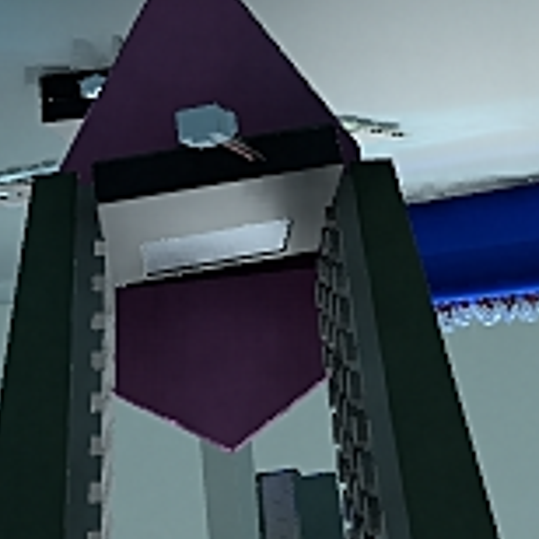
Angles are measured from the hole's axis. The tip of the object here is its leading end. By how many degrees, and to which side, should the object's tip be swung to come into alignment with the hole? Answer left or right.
6 degrees, right

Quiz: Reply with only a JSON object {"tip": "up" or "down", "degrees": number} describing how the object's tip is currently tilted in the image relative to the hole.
{"tip": "down", "degrees": 12}

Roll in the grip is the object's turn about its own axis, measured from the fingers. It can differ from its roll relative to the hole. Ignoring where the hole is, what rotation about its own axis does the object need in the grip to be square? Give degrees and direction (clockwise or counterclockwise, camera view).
7° clockwise

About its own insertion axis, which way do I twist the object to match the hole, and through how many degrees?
Clockwise, through 5 degrees.

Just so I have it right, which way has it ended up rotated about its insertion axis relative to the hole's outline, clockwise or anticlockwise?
Anticlockwise

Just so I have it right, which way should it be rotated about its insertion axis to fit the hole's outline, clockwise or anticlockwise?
Clockwise
